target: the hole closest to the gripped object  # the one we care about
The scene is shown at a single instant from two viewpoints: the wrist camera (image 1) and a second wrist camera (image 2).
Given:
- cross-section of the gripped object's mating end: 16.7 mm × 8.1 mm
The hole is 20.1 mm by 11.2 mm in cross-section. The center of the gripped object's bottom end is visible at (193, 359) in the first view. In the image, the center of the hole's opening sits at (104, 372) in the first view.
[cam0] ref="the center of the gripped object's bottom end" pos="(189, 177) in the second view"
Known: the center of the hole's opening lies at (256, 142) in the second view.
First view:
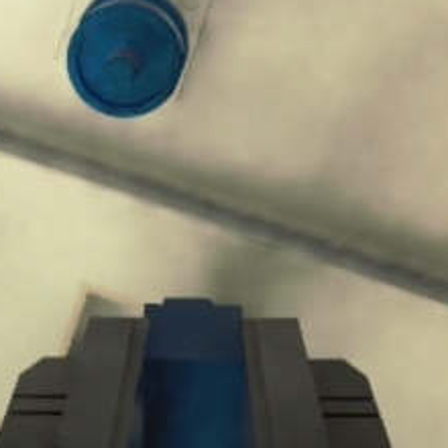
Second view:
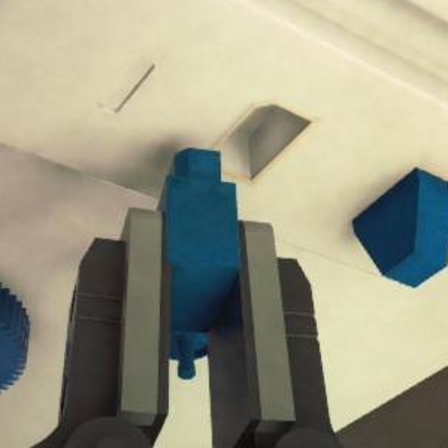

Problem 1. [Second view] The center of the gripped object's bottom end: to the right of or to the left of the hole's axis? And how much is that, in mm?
12.9 mm left

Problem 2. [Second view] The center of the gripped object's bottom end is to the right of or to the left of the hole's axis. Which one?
left

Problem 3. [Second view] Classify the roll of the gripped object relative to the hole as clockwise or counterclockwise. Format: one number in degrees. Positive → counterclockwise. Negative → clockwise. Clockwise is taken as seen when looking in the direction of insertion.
19.1

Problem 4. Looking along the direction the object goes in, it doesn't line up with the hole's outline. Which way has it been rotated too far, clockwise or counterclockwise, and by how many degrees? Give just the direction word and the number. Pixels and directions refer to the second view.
counterclockwise 19.1

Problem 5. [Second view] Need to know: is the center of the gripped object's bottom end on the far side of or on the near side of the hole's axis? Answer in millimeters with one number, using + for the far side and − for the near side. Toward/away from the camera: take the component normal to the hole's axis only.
1.1

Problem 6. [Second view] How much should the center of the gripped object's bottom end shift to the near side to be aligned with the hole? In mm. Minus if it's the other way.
1.1

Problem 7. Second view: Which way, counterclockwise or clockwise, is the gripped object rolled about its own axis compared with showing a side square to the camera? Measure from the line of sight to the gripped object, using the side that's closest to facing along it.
clockwise
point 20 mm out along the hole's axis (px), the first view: (92, 439)
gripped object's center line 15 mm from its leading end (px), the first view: (194, 408)
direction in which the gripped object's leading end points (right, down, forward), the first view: [0.01, -0.19, 0.98]
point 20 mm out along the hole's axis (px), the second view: (264, 229)
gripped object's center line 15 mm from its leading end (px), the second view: (190, 244)
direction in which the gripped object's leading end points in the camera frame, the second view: [-0.05, -0.76, 0.65]
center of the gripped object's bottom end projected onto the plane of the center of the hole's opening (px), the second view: (188, 150)
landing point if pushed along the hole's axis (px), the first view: (194, 340)
